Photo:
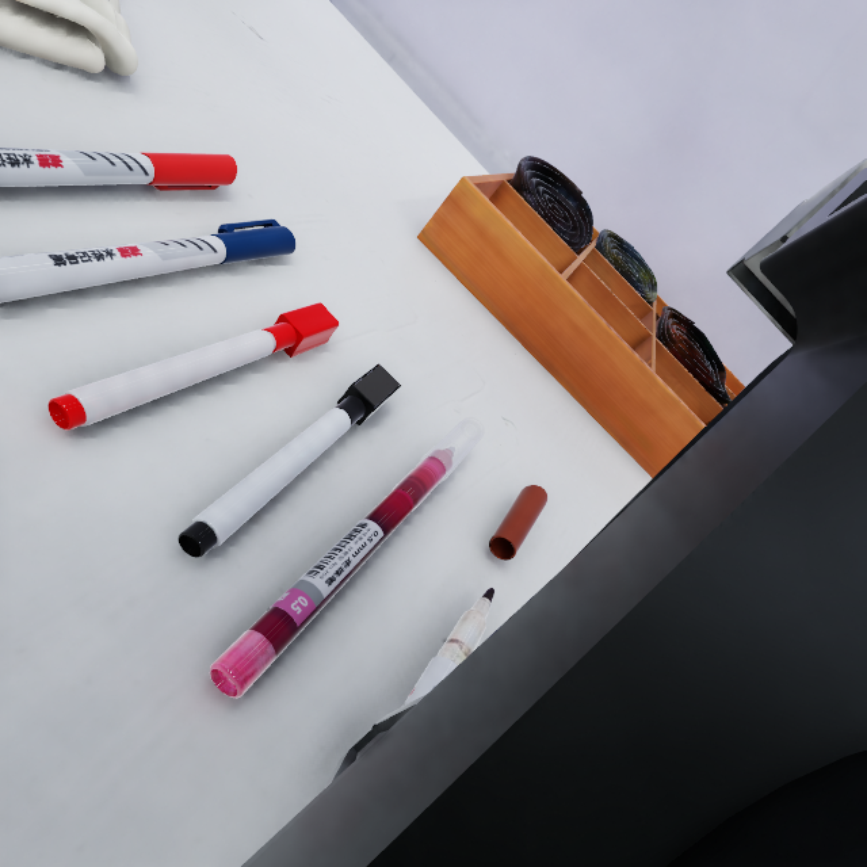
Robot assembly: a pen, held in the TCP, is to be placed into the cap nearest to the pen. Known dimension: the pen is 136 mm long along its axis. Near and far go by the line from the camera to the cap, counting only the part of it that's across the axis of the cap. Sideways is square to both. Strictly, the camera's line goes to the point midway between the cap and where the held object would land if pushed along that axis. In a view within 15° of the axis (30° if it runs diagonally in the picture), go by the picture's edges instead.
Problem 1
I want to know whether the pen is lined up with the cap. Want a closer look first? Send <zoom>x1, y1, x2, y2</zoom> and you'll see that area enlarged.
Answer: <zoom>420, 490, 590, 660</zoom>
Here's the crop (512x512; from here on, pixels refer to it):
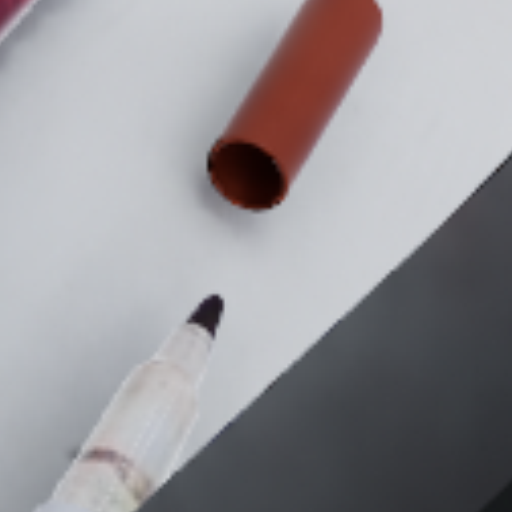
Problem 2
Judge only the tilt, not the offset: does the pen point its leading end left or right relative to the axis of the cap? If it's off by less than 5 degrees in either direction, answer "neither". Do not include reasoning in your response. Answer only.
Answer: neither
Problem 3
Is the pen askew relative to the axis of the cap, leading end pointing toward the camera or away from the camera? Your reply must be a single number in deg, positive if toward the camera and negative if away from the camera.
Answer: 0
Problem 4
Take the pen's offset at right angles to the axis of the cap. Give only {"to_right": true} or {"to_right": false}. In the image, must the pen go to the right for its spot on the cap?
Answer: {"to_right": false}
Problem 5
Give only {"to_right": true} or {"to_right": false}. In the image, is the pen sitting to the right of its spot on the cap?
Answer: {"to_right": true}
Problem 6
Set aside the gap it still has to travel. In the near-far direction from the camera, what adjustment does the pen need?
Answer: Move it farther from the camera.
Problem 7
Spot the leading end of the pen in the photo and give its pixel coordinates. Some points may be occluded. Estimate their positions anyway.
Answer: (217, 298)
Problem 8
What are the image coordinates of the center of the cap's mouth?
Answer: (246, 175)
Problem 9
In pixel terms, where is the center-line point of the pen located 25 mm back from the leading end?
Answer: (128, 455)
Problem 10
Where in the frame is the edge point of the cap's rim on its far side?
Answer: (232, 199)
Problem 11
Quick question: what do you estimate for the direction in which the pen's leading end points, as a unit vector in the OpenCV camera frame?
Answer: [0.45, -0.38, 0.81]
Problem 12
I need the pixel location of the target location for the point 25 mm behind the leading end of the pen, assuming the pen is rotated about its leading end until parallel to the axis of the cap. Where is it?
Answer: (127, 454)
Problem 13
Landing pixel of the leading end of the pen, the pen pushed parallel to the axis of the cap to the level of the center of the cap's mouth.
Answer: (284, 183)
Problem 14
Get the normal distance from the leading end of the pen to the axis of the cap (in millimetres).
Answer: 5.0 mm
